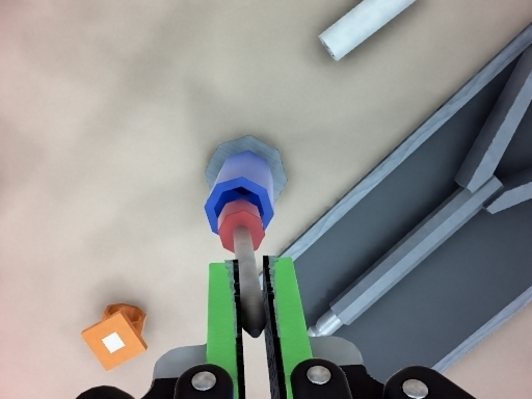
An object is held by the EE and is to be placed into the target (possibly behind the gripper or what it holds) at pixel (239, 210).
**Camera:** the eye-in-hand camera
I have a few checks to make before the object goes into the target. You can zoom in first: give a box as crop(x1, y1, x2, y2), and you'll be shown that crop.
crop(150, 160, 290, 300)
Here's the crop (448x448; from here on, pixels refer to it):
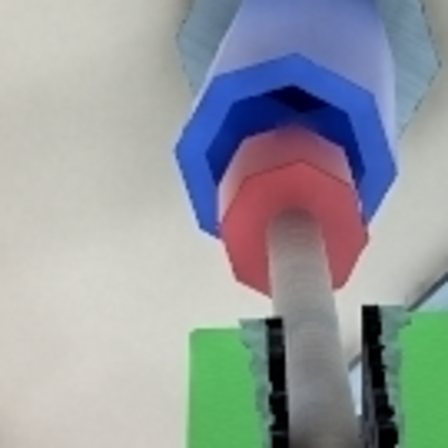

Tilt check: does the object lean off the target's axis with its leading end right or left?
left

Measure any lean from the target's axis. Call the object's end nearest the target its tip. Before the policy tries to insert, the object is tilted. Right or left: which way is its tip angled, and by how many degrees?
Left, 5 degrees

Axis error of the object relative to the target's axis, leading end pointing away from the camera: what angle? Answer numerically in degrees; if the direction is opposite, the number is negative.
+2

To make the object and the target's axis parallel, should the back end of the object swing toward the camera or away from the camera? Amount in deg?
away, 2°

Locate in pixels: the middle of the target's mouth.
[285, 162]

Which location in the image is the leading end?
[288, 191]

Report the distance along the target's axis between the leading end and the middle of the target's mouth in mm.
10.0 mm

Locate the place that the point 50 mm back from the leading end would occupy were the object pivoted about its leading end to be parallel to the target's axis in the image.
[265, 315]

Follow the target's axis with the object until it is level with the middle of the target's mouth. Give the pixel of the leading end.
[291, 172]

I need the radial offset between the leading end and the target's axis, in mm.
1.6 mm
